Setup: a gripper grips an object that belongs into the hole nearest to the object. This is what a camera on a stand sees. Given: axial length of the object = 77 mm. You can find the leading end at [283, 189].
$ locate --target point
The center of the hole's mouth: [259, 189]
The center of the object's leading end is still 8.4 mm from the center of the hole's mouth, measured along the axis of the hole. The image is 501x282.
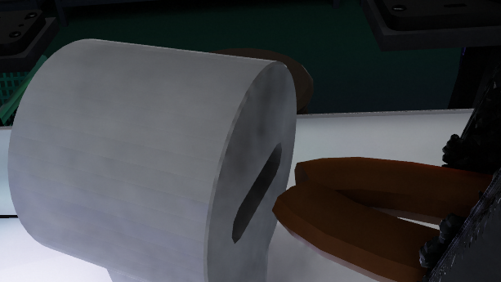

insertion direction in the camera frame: [-0.89, -0.24, 0.40]
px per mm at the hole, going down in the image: 3.7
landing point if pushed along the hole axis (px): [251, 182]
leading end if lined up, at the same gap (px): [289, 196]
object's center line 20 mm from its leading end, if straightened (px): [369, 209]
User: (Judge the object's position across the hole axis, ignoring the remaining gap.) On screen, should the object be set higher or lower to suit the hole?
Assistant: lower
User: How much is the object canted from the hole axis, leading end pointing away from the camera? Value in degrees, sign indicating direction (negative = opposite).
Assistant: 1
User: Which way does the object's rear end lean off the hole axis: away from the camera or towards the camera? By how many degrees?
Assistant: 1° towards
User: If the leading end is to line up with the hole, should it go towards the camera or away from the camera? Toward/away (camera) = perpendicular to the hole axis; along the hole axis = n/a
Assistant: away
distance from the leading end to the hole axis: 9.1 mm
